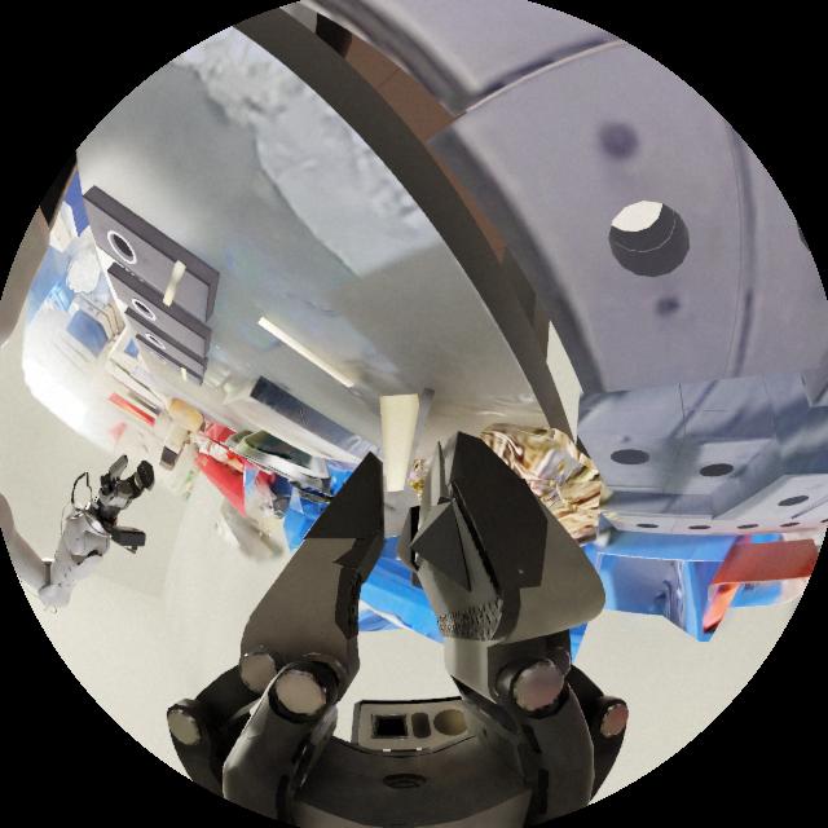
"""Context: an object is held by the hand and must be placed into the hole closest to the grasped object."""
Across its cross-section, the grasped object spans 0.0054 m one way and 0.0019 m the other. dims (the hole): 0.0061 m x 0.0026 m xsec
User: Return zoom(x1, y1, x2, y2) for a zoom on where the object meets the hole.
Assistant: zoom(340, 440, 470, 570)
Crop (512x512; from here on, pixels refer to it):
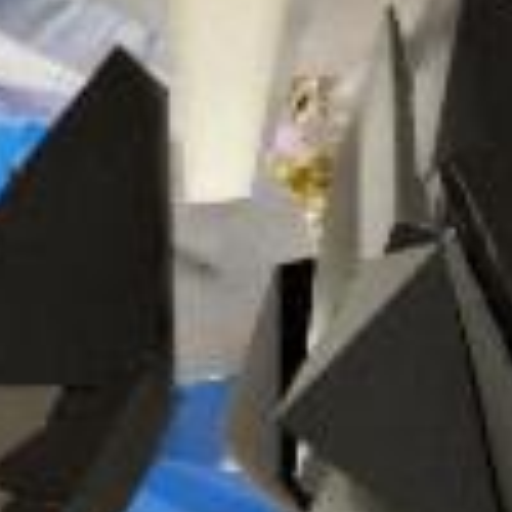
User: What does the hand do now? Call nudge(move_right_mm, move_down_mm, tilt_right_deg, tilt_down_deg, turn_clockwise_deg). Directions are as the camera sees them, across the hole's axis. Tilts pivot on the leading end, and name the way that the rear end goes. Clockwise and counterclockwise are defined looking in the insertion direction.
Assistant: nudge(-2.5, 4.4, 0, 4, 25)
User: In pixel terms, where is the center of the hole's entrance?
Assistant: [192, 259]
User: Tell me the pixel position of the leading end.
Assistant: [216, 189]
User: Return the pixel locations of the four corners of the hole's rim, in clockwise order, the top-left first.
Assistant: [171, 240], [221, 258], [213, 278], [163, 261]
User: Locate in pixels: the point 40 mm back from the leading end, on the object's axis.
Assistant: [223, 54]
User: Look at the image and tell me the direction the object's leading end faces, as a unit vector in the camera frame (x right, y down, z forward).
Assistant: [-0.07, 0.42, 0.90]
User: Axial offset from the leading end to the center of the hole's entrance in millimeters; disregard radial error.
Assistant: Unclear when looking along the axis: roughly 21 to 36 mm. A look from the side would settle it.
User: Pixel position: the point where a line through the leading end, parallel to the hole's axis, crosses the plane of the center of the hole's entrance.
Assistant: [214, 223]
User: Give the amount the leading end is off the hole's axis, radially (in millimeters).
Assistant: 5.0 mm
